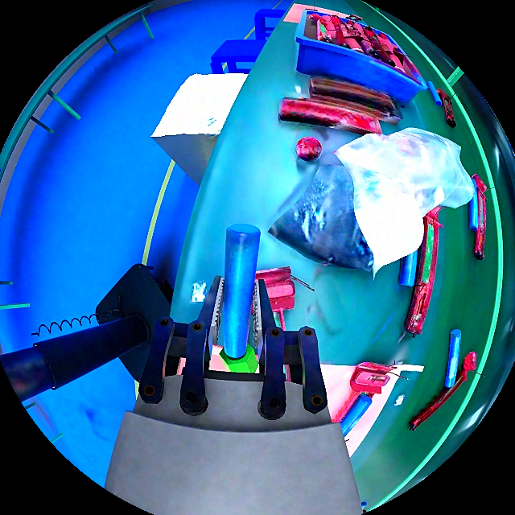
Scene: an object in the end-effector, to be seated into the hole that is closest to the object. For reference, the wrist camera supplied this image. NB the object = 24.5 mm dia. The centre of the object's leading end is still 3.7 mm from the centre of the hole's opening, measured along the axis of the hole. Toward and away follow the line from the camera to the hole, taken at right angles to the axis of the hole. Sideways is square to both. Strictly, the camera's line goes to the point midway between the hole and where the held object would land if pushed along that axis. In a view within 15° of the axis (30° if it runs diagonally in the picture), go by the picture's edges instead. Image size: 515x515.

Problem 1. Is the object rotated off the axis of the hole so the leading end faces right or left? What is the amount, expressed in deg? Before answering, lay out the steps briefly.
Leading end at (235, 349)
50 mm back along its center line: (236, 320)
If it were straight, that would be at (224, 319)
The difference has a component of 11.4 px right
At about 1.03 px/mm, that's 11.4 / 1.03 = 11.1 mm
Its tail end leans asin(11.1 / 50) = 13° that way, so its leading end points left
Answer: Left, 13°
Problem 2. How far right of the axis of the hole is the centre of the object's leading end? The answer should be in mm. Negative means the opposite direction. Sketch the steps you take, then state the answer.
Leading end at (235, 349), hole at (235, 351)
Gap along the axis ≈ 3.7 mm
Pushed straight in, it lands at (235, 351)
Its miss has a component of 0.2 px left
Scale that way ≈ 0.86 px/mm
Offset = 0.2 / 0.86 = 0.2 mm
Answer: -0.2
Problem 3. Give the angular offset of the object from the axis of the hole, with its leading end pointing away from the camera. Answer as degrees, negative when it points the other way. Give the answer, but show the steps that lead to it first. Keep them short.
Leading end at (235, 349)
50 mm back along its center line: (236, 320)
If it were straight, that would be at (224, 319)
The difference has a component of 3.4 px toward the camera
At about 0.7 px/mm, that's 3.4 / 0.7 = 4.9 mm
Its tail end leans asin(4.9 / 50) = 6° that way, so its leading end points away from the camera
Answer: 6
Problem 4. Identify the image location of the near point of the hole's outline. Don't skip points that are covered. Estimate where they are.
(239, 359)
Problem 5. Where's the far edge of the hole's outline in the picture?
(233, 343)
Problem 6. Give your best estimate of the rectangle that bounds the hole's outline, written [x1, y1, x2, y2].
[225, 342, 246, 360]
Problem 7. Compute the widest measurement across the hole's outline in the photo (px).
22 px
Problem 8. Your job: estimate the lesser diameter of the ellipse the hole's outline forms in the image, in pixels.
17 px
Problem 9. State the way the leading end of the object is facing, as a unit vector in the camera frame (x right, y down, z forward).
[-0.11, 0.88, 0.46]
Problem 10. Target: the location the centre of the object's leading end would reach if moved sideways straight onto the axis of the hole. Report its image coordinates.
(235, 349)
